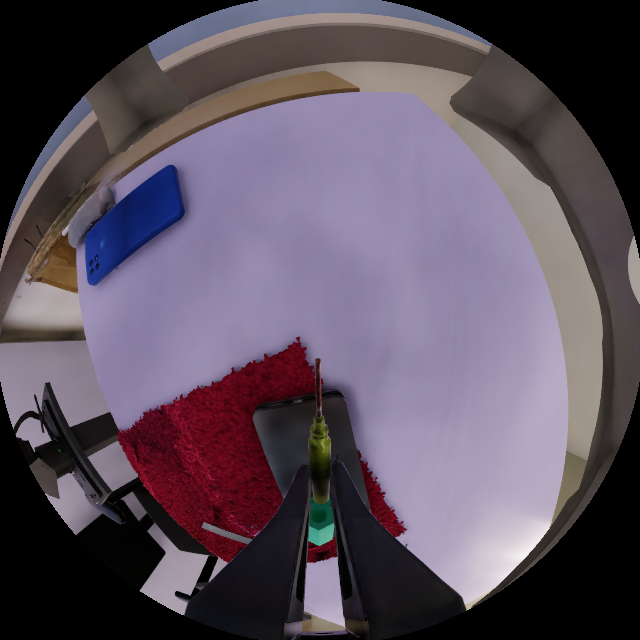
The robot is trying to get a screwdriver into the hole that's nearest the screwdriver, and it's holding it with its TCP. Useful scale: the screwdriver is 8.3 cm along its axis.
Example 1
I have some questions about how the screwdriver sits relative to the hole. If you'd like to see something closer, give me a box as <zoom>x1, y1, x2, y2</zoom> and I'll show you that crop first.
<zoom>250, 430, 350, 530</zoom>
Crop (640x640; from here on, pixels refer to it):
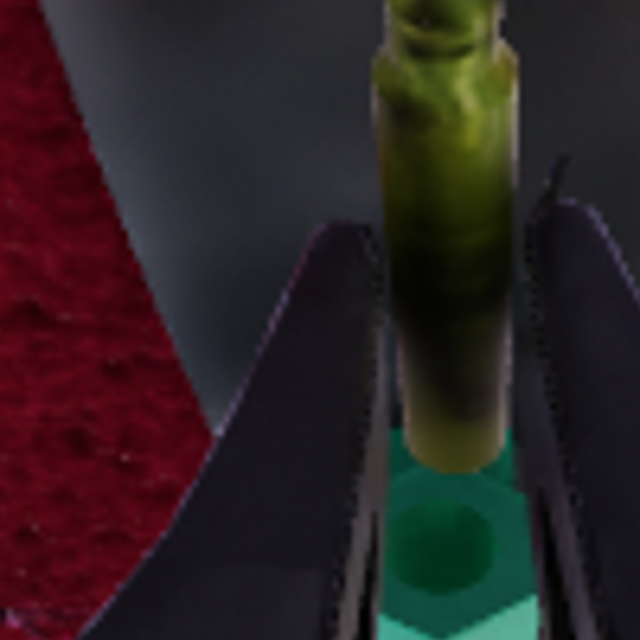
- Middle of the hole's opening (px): (439, 547)
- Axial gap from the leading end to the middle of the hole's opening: 21.6 mm
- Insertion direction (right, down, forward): [0.01, 0.94, 0.33]
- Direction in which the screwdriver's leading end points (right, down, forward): [0.02, 0.96, 0.27]
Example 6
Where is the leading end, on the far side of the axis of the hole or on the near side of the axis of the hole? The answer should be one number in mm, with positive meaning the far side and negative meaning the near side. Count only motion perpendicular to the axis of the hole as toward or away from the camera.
2.2
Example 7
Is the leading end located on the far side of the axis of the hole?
Yes
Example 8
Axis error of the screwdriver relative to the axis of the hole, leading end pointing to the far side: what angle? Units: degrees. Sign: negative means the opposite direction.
-4
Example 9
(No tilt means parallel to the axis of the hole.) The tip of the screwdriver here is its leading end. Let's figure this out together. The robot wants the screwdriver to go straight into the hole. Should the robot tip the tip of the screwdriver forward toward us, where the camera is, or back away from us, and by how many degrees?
Back away from us, 4 degrees.
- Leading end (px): (456, 437)
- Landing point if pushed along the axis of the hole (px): (456, 527)
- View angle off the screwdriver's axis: 29°
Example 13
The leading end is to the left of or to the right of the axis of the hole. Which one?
Right
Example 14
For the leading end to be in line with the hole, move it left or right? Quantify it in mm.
1.6 mm left
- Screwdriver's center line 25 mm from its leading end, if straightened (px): (454, 293)
